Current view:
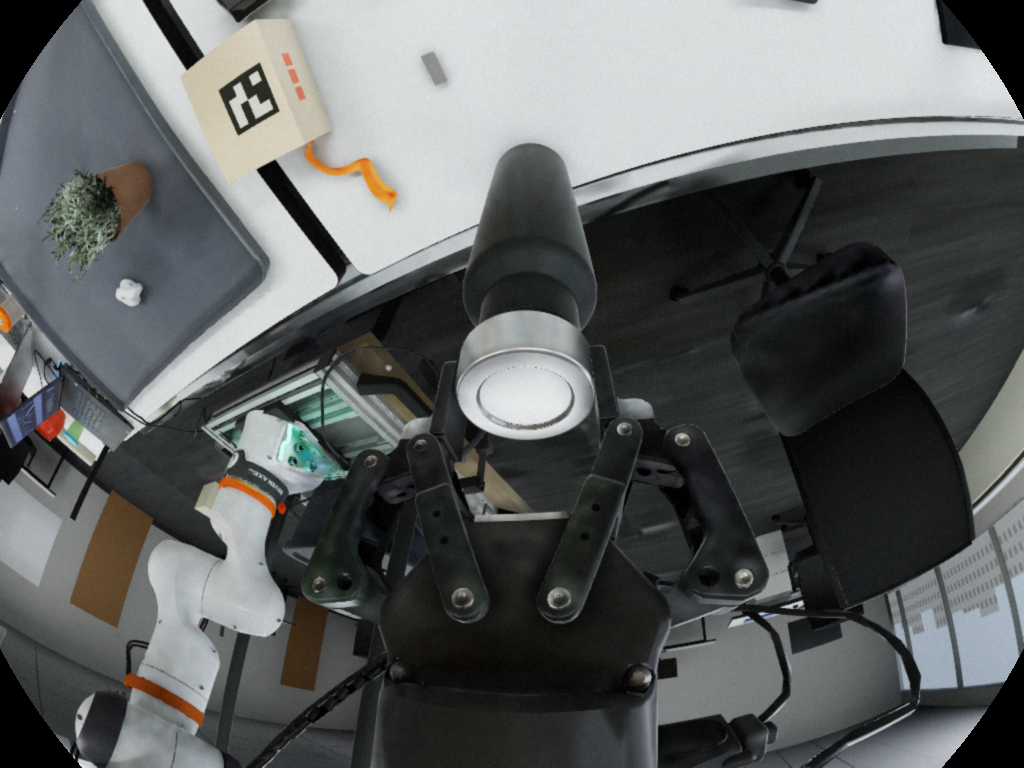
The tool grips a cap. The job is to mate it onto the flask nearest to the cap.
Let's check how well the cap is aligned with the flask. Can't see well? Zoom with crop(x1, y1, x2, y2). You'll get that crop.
crop(380, 220, 610, 450)
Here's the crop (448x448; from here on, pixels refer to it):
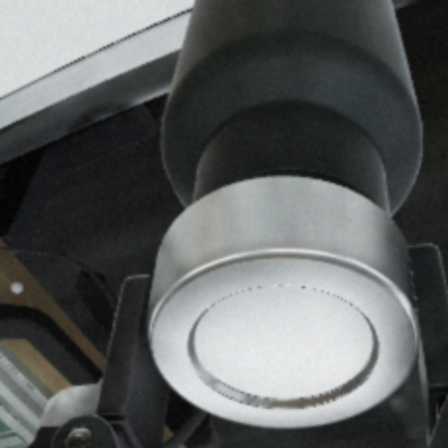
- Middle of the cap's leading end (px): (284, 276)
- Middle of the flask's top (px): (290, 252)
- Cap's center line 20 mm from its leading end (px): (283, 346)
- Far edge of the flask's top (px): (288, 324)
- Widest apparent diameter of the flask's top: 209 px
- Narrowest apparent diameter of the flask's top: 155 px
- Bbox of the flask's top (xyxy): [185, 168, 394, 324]
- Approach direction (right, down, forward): [0.04, -0.73, 0.68]
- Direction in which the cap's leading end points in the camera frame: [0.03, -0.74, 0.67]
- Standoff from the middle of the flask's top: 10 mm
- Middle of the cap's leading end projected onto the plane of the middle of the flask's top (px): (285, 245)
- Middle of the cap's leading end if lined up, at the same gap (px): (289, 284)
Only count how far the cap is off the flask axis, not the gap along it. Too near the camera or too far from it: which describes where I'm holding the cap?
Too near the camera.
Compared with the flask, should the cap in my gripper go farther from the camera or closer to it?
It should go farther from the camera.
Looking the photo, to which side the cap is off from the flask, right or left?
Left
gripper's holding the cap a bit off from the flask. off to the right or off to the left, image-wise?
to the left
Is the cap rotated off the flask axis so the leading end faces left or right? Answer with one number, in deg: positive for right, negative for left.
0
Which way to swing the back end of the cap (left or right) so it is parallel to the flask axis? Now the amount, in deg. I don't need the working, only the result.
0 deg
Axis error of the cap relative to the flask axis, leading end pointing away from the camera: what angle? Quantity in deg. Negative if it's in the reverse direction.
-1
